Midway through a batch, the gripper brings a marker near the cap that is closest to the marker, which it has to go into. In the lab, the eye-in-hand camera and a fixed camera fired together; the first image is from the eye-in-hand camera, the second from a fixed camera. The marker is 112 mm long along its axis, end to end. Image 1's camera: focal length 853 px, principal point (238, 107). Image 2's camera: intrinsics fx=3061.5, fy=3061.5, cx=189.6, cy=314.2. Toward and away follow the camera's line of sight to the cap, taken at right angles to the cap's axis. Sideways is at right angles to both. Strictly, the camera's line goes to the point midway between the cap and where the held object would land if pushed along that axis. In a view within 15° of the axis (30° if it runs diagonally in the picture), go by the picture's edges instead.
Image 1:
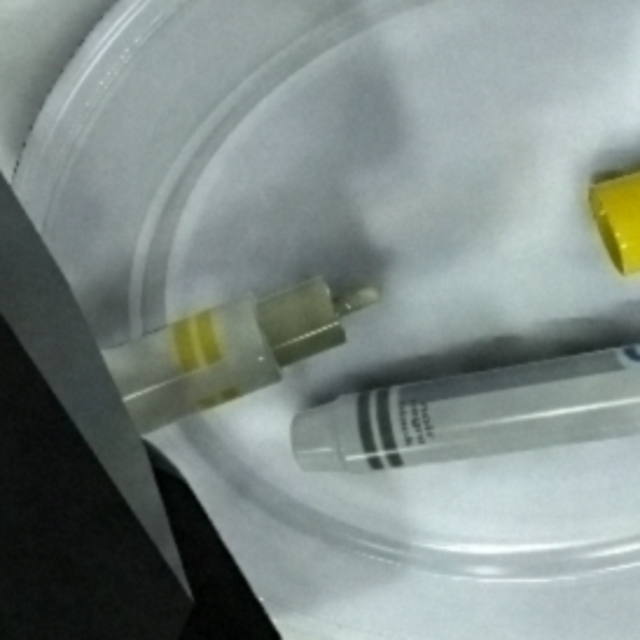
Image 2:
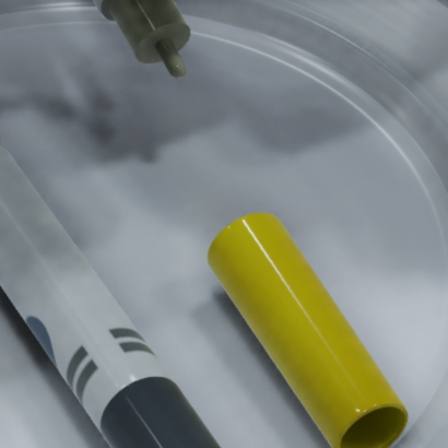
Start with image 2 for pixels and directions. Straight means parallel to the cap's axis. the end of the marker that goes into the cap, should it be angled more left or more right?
right
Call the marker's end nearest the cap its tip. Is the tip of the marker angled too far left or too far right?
Too far left
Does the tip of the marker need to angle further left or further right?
Further right
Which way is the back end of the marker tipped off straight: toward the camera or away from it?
The back end is tipped toward the camera.
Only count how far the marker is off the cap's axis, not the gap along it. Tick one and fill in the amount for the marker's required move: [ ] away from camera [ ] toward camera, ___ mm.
Away from camera, 2.8 mm
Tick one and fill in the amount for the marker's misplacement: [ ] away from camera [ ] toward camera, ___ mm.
Toward camera, 2.8 mm
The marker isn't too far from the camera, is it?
No, it isn't.
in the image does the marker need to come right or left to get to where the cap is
left
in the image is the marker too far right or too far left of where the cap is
too far right
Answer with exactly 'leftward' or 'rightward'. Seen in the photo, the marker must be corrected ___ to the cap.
leftward
